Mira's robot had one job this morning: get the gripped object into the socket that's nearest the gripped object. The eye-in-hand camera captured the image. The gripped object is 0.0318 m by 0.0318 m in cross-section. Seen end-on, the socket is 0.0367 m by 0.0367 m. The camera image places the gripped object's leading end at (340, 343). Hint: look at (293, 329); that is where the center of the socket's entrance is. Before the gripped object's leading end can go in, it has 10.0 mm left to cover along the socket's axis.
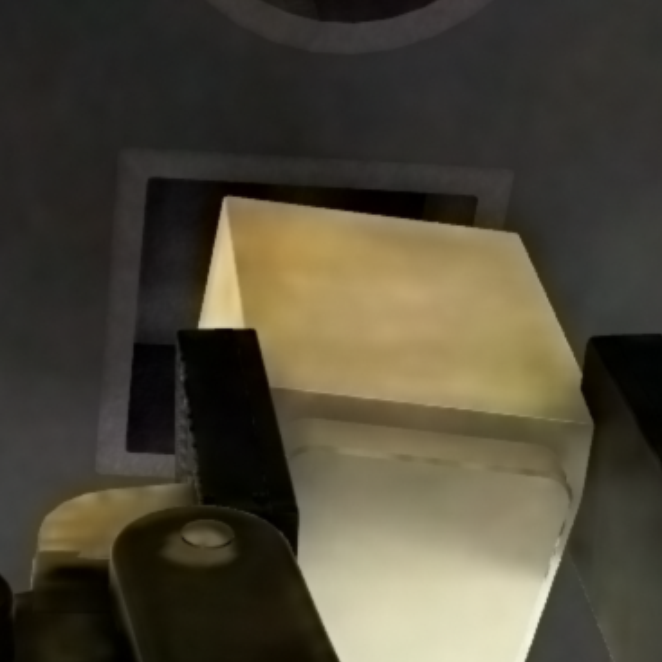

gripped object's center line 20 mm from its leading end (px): (364, 442)
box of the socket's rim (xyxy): [124, 176, 479, 467]
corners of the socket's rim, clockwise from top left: (147, 176), (479, 195), (425, 467), (124, 452)
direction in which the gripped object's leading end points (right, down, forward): [-0.02, -0.54, 0.84]
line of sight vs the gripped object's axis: 31°
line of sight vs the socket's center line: 31°
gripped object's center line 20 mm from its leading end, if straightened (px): (362, 446)
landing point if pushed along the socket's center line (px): (331, 298)
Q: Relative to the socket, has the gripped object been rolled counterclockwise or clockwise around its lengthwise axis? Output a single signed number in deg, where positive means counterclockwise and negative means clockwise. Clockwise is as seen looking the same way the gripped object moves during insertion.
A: -5
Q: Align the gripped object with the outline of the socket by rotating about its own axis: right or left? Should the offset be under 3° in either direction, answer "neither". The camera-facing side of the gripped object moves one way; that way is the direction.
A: left
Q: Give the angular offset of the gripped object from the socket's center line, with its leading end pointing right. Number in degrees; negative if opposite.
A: -1
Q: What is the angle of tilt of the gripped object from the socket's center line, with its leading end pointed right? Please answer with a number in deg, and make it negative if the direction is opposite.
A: -1
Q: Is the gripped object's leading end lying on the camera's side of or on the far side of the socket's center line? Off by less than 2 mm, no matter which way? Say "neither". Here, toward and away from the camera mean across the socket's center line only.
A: camera's side
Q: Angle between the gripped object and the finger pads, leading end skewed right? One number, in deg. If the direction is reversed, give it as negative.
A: -1
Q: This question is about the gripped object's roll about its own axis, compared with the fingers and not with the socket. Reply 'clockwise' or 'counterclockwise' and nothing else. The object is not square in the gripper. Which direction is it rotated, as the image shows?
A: clockwise
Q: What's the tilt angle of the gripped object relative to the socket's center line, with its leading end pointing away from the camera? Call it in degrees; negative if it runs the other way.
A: 1
